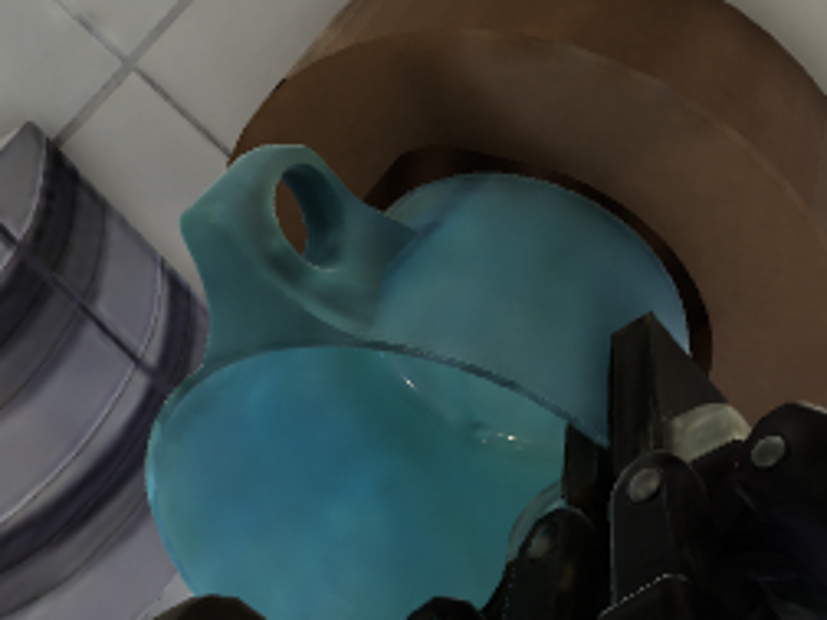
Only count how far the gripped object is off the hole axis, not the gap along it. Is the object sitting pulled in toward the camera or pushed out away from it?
Pulled in toward the camera, 8 mm.
